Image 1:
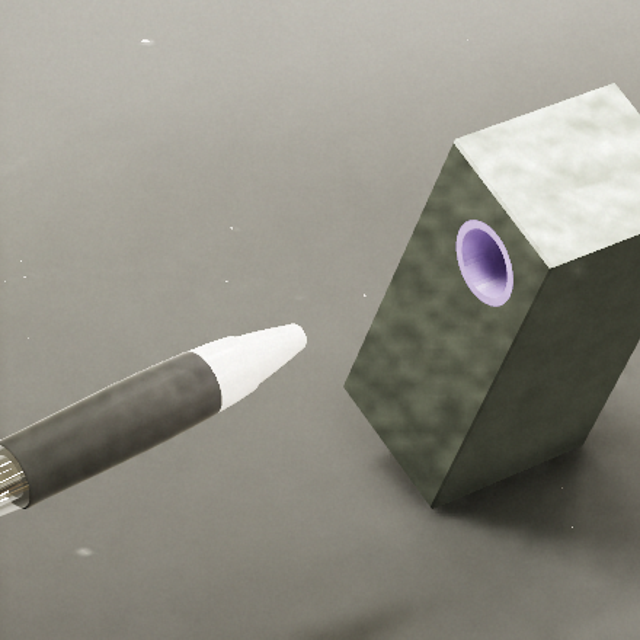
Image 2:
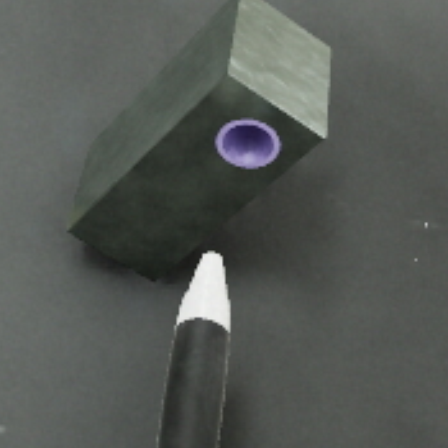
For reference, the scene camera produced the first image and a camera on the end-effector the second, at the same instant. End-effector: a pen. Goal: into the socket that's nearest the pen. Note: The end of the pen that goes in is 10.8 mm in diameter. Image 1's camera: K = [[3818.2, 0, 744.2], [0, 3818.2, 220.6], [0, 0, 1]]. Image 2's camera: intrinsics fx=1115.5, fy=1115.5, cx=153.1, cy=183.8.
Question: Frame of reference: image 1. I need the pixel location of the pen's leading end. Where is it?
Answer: (299, 335)

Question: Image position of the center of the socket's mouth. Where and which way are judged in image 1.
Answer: (484, 263)

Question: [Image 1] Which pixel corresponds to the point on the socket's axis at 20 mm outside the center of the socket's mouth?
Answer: (383, 301)

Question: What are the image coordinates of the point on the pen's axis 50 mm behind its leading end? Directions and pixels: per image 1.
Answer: (28, 467)

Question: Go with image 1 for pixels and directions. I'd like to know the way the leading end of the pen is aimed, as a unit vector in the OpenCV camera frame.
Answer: [0.73, -0.37, 0.58]

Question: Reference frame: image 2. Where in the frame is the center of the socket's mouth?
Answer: (248, 144)

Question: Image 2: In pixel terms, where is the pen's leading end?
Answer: (212, 257)

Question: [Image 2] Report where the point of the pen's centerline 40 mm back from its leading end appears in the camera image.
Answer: (189, 431)

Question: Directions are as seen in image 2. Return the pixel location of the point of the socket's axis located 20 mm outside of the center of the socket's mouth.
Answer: (239, 206)

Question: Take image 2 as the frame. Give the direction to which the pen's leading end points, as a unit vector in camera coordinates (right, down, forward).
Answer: [0.14, -0.74, 0.66]

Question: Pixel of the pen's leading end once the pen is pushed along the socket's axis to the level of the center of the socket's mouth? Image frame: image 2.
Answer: (228, 150)

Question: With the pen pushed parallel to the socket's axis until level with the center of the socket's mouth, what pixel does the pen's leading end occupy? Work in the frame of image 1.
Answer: (468, 270)

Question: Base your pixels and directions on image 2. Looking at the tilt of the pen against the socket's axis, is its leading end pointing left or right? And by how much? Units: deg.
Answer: left, 1 degree

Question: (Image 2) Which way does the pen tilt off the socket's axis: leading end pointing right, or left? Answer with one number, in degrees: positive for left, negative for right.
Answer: 1

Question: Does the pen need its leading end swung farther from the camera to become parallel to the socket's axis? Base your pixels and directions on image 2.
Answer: yes

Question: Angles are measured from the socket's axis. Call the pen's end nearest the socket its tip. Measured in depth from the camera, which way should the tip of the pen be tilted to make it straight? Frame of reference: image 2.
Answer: Away from the camera

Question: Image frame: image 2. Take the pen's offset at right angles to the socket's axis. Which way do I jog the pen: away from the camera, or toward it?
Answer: toward
